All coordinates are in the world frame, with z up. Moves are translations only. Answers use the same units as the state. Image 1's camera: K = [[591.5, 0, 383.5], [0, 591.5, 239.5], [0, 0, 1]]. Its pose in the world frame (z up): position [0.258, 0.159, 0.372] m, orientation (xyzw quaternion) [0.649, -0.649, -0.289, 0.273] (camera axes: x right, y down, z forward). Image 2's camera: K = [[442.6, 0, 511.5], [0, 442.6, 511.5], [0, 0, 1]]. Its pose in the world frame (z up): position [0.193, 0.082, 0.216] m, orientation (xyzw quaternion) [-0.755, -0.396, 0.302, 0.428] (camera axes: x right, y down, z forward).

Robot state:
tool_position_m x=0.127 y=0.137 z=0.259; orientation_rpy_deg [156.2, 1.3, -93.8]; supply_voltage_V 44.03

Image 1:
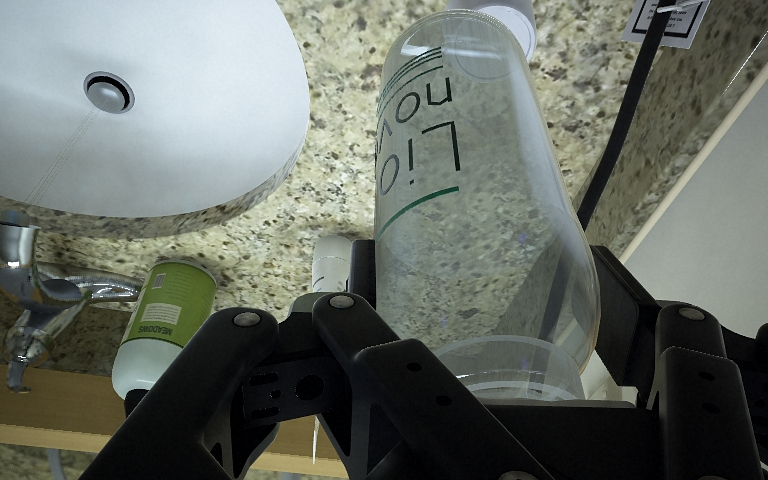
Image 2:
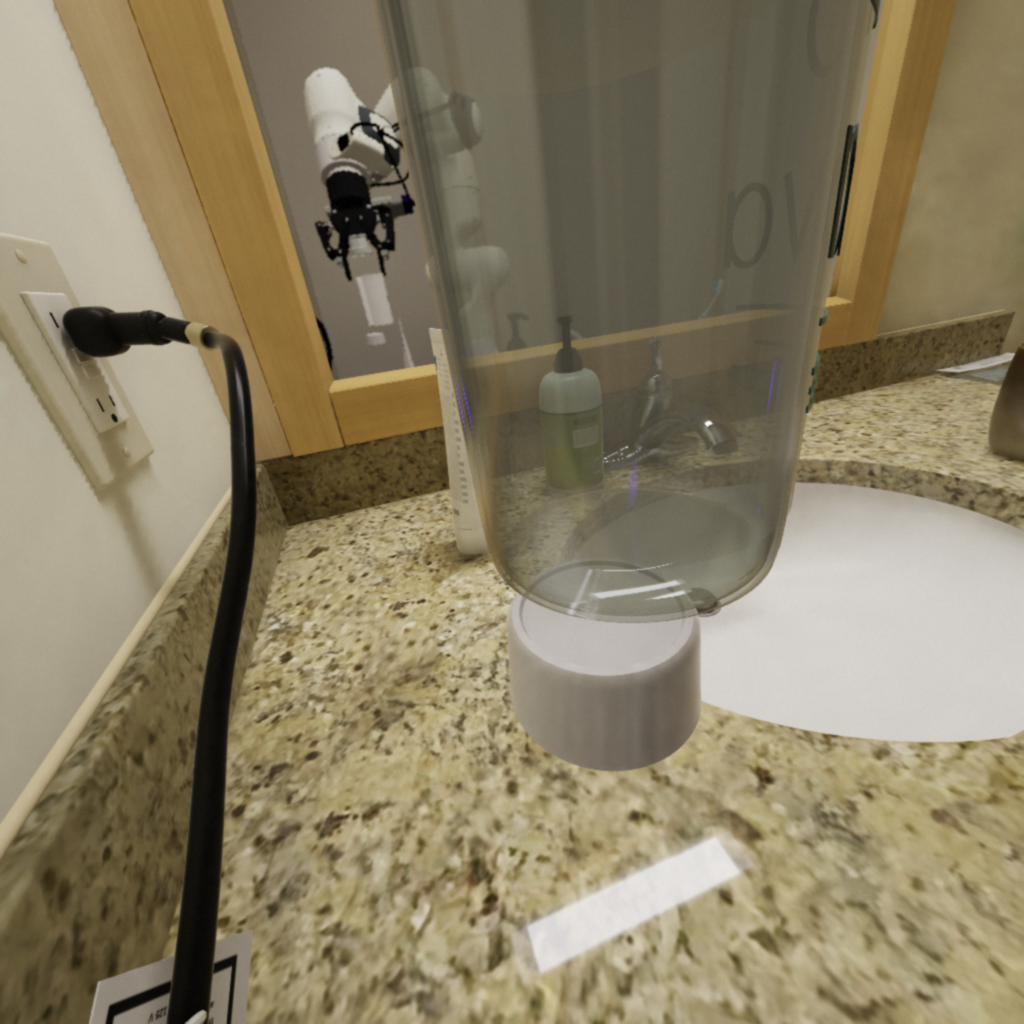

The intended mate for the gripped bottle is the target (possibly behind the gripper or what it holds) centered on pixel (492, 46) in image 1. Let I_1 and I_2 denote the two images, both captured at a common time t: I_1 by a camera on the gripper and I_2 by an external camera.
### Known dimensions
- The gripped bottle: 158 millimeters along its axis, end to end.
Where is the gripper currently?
x=0.127 y=0.137 z=0.259
